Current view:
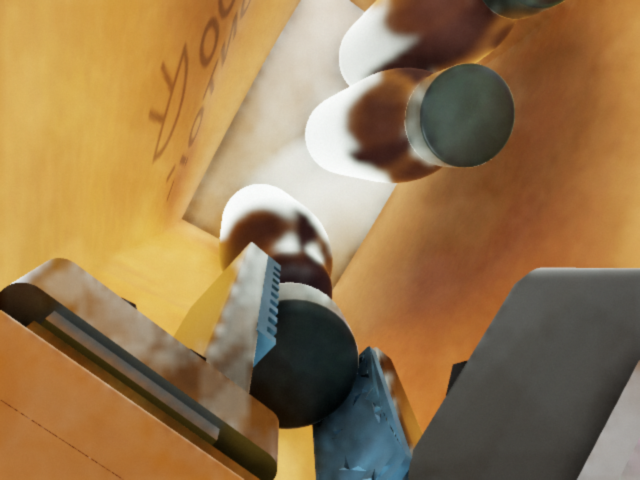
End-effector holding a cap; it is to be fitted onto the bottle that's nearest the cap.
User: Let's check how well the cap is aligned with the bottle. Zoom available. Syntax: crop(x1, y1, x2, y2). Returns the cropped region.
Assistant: crop(190, 240, 430, 480)
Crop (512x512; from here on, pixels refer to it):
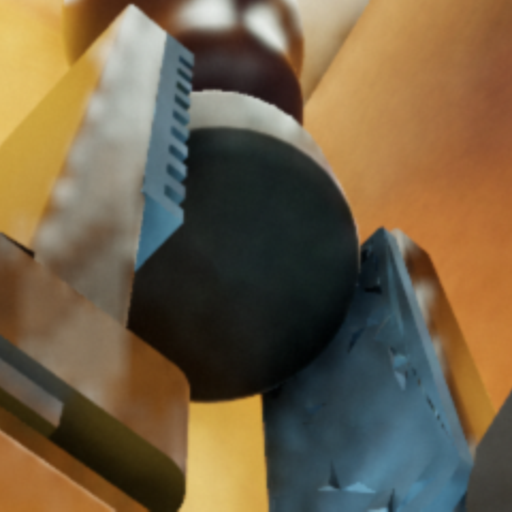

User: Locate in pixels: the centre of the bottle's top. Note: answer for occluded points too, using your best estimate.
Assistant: (223, 125)

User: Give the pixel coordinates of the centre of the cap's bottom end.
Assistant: (207, 215)

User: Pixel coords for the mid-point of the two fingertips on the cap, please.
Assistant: (220, 206)

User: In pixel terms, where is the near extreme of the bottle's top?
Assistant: (199, 58)

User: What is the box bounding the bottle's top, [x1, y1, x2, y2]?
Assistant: [150, 54, 294, 194]

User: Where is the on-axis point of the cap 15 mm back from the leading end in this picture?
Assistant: (216, 273)

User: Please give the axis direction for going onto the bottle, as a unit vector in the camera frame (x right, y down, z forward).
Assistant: [-0.18, -0.18, 0.97]

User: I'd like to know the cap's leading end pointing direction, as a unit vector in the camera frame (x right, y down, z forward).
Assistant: [-0.13, -0.20, 0.97]

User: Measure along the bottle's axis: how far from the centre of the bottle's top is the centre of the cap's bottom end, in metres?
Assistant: 0.0270 m

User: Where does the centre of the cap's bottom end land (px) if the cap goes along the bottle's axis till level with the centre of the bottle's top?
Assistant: (185, 144)

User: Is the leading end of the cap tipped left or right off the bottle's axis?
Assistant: right

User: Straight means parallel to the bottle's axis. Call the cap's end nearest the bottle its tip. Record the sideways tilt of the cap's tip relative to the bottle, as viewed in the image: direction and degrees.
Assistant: Right, 3°

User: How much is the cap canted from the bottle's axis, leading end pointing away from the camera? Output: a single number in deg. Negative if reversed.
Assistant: 0

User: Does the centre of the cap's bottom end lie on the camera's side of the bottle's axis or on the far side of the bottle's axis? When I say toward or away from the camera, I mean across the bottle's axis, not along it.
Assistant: far side

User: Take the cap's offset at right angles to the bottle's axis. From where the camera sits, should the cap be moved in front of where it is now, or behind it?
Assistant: in front
